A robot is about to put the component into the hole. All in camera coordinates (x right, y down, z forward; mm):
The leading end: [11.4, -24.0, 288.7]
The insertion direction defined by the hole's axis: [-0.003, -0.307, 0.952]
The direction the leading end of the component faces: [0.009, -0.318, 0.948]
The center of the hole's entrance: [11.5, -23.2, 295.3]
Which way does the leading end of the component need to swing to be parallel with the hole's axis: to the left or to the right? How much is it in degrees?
Left, 1°
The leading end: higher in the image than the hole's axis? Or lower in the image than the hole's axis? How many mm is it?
Higher, 3 mm
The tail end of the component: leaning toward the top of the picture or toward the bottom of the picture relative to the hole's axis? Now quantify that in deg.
Down, 1°
